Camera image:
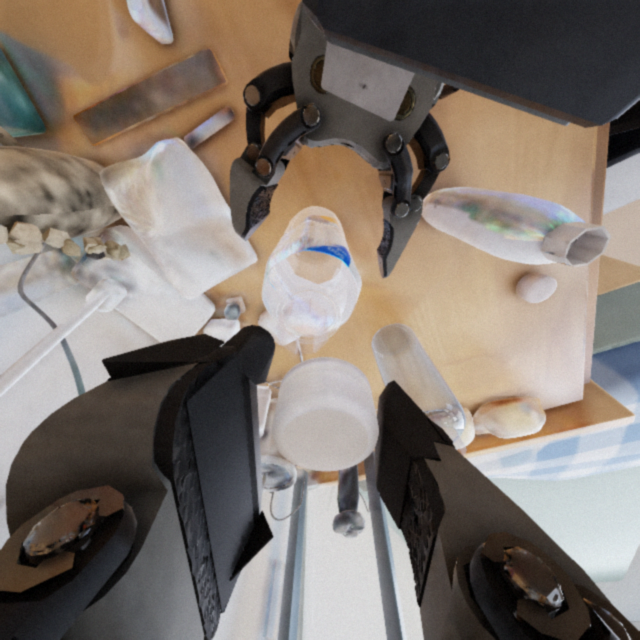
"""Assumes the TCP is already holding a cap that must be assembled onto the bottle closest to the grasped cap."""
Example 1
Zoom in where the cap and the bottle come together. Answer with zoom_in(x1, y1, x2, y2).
zoom_in(230, 270, 440, 480)
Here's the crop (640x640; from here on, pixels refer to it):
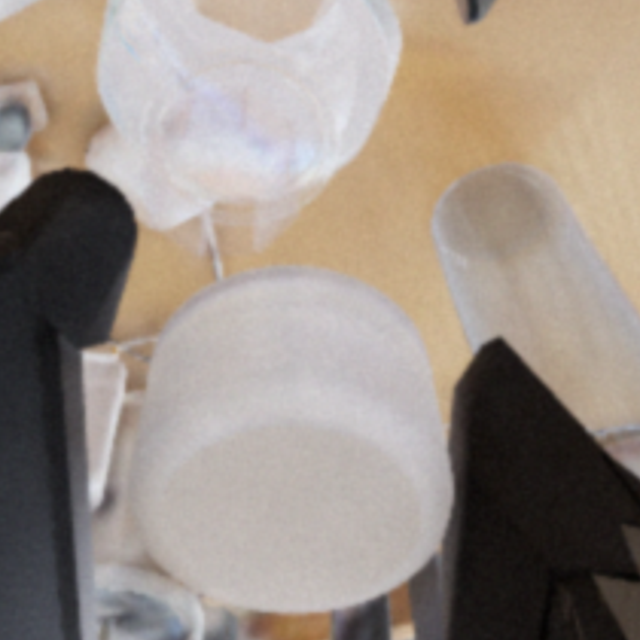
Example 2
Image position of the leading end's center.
[289, 377]
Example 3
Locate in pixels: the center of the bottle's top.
[220, 196]
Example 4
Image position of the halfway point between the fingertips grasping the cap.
[287, 405]
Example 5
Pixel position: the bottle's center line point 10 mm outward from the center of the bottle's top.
[216, 238]
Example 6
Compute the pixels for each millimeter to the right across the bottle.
6.7
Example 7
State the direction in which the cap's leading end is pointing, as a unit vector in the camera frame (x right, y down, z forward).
[0.02, -0.44, 0.90]
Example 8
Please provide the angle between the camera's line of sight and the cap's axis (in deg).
43
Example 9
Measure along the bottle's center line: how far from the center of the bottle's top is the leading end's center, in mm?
34.5 mm
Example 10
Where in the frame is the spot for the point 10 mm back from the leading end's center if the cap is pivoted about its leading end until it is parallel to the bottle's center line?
[291, 458]
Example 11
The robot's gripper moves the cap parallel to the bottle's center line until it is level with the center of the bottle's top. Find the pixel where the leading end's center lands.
[286, 195]
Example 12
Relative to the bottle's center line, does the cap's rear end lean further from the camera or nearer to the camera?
Nearer
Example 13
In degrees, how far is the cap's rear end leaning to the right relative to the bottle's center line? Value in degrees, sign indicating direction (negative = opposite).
-1
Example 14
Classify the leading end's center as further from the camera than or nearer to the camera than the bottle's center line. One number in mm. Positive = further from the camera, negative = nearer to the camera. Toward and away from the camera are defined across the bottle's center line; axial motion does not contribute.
-0.7
